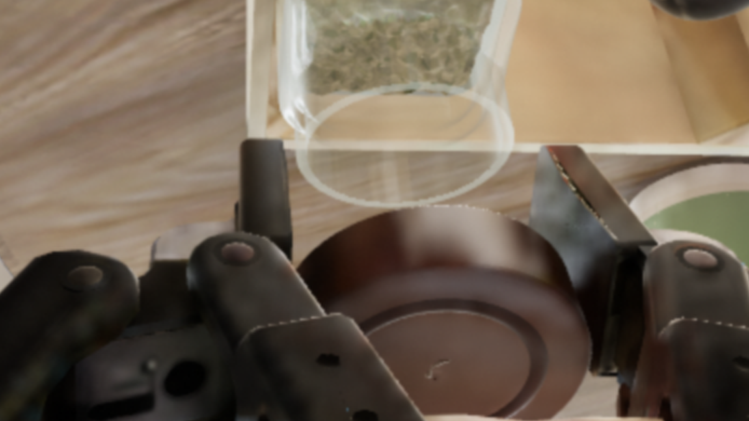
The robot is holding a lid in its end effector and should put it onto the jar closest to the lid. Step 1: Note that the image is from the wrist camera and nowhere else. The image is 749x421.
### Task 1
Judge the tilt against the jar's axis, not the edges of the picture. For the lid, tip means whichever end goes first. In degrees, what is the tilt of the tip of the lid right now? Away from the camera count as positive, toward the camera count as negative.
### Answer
+16°
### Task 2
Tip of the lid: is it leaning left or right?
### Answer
Left.
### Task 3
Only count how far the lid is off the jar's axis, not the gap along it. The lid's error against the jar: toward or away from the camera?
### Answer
Toward
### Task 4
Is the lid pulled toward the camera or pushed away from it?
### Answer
pulled
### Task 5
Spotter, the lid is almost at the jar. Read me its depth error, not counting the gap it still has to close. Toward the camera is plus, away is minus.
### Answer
+5.1 mm
